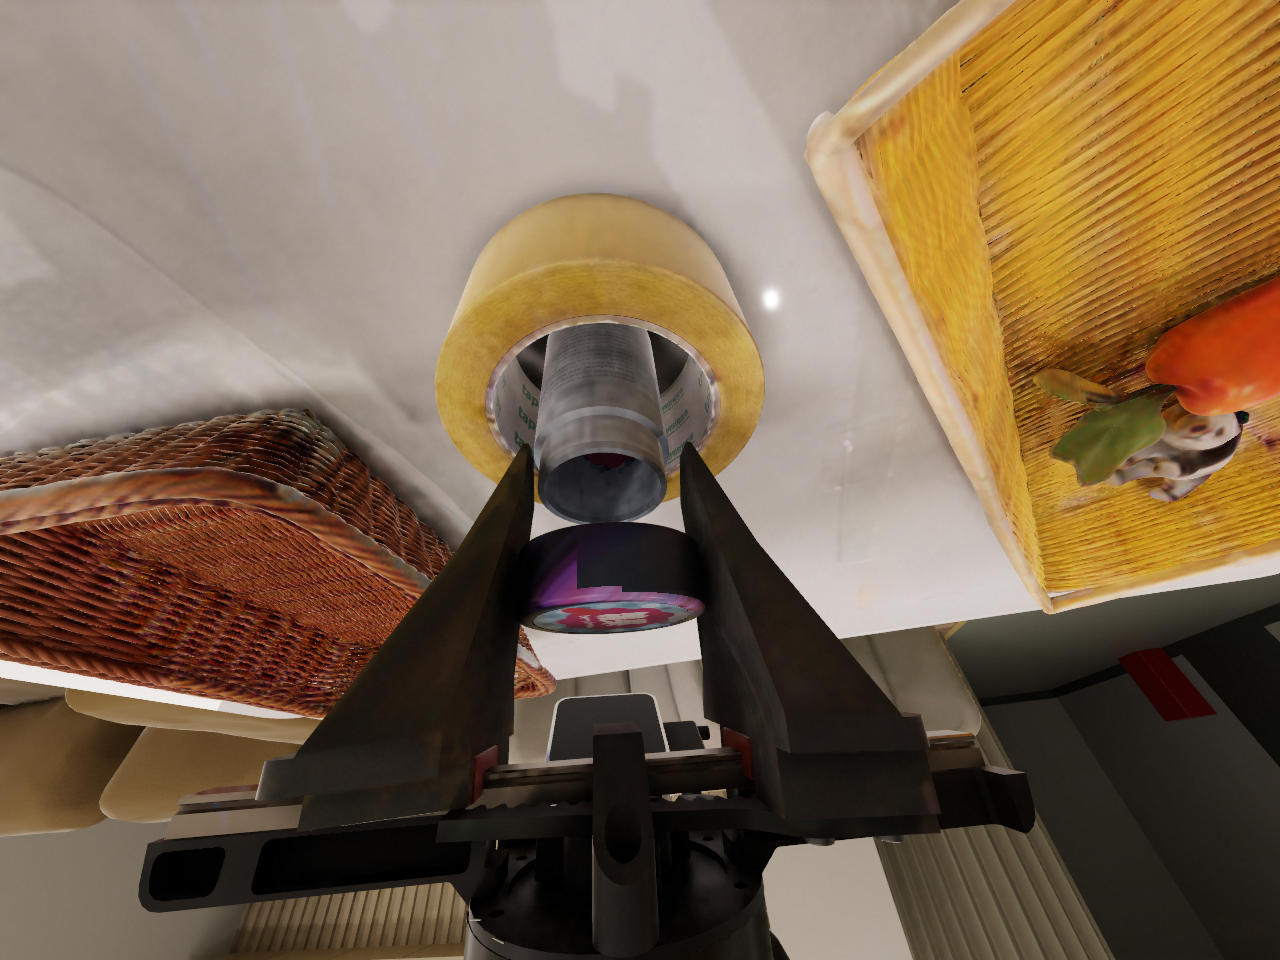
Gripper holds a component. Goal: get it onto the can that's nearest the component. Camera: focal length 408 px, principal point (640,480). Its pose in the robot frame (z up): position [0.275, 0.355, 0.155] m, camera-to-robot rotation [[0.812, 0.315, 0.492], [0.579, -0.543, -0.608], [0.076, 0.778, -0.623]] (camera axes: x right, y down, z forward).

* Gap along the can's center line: 21.7 mm
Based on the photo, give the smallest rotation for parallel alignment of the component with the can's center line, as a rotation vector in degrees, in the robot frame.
[-8, -5, 0]
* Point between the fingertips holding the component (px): (608,447)
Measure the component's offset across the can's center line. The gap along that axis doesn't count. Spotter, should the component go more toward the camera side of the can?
Yes
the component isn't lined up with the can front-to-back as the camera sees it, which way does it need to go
forward, toward the camera
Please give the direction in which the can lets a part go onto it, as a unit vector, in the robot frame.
[0.00, 0.00, -1.00]
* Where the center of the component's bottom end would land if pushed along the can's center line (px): (608,494)
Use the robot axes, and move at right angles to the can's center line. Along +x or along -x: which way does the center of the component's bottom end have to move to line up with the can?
-x
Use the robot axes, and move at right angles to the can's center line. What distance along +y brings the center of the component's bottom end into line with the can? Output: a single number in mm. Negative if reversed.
0.2
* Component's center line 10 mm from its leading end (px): (611,591)
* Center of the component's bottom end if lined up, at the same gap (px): (604,554)
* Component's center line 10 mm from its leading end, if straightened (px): (611,589)
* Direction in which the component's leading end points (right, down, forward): [-0.06, -0.87, 0.48]
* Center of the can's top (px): (603,491)
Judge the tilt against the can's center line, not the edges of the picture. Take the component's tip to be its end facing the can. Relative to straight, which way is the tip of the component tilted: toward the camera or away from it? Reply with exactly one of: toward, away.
toward
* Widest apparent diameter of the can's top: 130 px
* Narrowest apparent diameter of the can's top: 79 px
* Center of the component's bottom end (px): (610,555)
